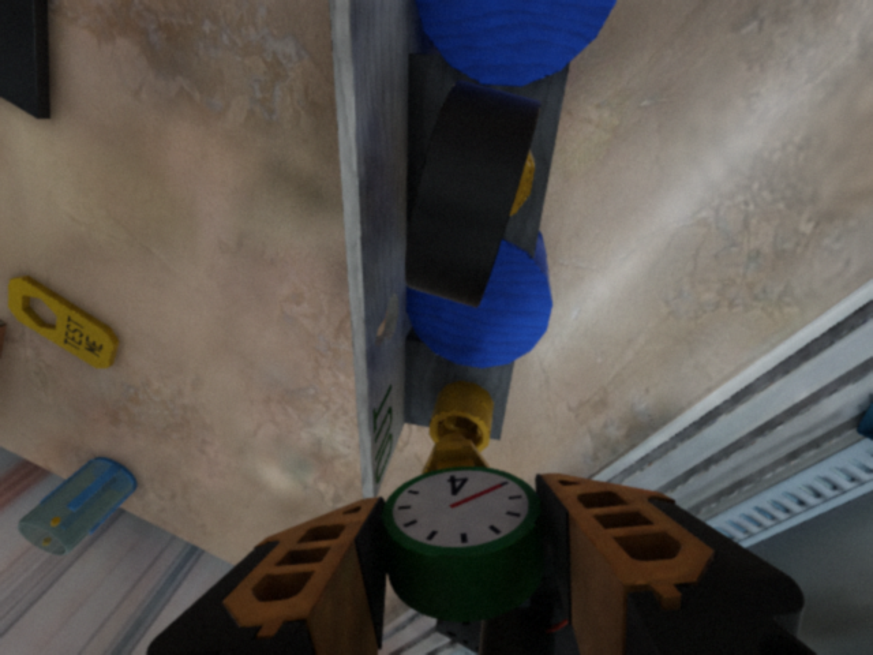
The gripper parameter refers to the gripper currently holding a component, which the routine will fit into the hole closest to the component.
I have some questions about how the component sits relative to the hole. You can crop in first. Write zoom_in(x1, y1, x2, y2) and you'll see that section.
zoom_in(350, 360, 540, 550)
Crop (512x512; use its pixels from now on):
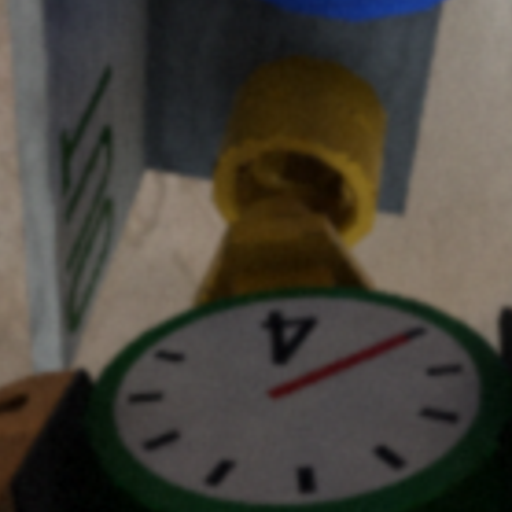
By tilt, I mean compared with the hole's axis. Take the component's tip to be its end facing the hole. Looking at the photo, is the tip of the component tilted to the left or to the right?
To the left.
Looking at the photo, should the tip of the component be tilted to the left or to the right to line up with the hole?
To the right.
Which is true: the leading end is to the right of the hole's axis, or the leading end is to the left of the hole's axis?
left
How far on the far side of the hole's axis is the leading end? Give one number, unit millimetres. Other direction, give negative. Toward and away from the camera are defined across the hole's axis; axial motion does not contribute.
0.6
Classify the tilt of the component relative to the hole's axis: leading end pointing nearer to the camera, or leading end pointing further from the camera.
further
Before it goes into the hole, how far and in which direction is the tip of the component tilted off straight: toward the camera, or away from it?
25.3° away from the camera
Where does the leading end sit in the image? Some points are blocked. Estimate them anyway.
(277, 234)
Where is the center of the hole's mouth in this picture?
(292, 200)
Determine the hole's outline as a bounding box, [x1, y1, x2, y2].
[231, 152, 354, 245]
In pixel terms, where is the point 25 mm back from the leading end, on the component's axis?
(284, 304)
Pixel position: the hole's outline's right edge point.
(354, 215)
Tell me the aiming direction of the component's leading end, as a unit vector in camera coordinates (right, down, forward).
[0.00, -0.11, 0.99]
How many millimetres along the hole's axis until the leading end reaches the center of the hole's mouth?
7.9 mm
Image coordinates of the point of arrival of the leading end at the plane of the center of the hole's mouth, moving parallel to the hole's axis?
(284, 200)
